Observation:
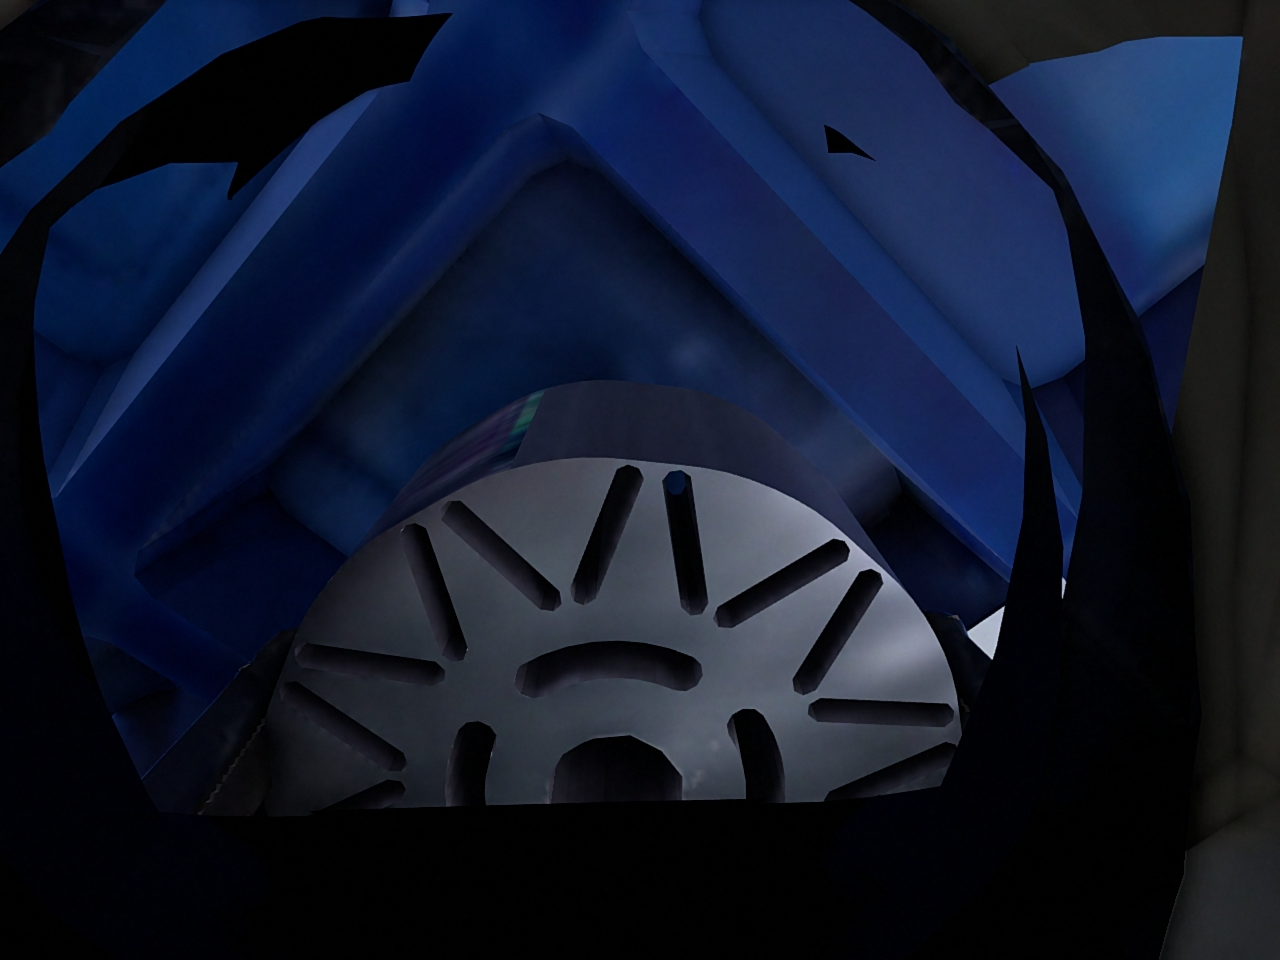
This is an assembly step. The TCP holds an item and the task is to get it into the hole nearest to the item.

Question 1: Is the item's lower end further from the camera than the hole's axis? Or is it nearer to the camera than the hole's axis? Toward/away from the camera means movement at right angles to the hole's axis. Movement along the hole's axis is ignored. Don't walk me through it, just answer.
Nearer
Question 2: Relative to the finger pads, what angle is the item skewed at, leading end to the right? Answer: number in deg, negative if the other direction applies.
1
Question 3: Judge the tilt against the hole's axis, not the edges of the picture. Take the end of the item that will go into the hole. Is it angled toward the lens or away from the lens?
Away from the lens
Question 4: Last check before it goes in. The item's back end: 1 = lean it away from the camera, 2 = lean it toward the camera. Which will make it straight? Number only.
1
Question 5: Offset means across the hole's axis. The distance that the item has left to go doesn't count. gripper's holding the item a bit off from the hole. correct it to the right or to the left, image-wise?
to the left
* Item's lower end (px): x=619, y=629
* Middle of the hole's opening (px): x=578, y=580
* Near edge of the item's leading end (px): x=633, y=379
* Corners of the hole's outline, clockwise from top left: x=538, y=88, x=1029, y=584, x=602, y=892, x=115, y=574
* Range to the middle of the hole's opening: 15.4 cm
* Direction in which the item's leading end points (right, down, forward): [-0.01, -0.28, 0.96]
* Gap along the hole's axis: 14.2 mm
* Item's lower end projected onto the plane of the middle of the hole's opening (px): x=620, y=576
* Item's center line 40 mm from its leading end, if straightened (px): x=618, y=848
